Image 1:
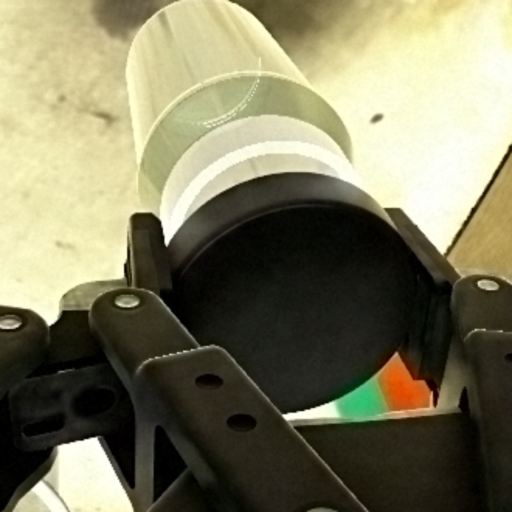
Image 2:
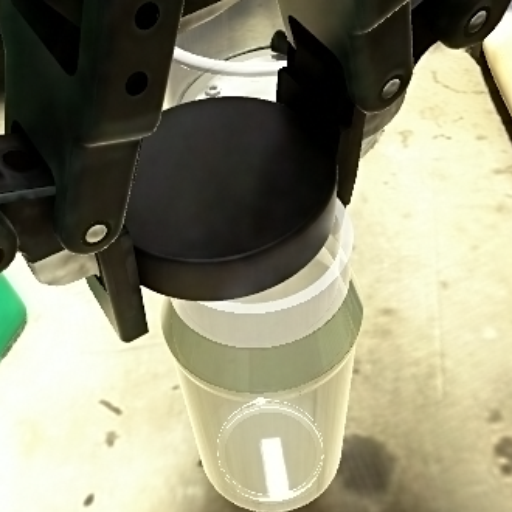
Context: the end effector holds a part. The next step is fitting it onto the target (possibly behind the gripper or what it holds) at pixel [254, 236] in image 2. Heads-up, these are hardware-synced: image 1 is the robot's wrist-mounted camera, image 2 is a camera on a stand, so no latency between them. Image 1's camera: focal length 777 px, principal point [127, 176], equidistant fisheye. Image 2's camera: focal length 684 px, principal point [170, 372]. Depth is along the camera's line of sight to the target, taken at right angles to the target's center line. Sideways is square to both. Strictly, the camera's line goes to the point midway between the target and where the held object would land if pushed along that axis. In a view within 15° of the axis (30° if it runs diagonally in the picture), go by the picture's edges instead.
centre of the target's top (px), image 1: [272, 238]
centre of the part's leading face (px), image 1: [281, 285]
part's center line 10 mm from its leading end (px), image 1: [292, 315]
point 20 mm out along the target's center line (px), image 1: [296, 299]
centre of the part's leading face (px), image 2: [217, 212]
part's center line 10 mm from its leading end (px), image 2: [212, 176]
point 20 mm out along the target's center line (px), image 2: [249, 161]
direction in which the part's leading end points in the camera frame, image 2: [0.16, 0.54, 0.83]
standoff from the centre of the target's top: 0.4 mm
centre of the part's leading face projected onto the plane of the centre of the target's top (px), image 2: [217, 213]
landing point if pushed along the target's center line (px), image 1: [280, 284]
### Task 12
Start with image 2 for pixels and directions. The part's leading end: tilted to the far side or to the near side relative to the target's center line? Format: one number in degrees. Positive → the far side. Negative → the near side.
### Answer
0
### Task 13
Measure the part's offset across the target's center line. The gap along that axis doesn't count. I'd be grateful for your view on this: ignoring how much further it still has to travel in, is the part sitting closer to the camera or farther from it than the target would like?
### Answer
farther
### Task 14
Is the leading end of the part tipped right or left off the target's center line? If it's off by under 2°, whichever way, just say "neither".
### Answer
neither
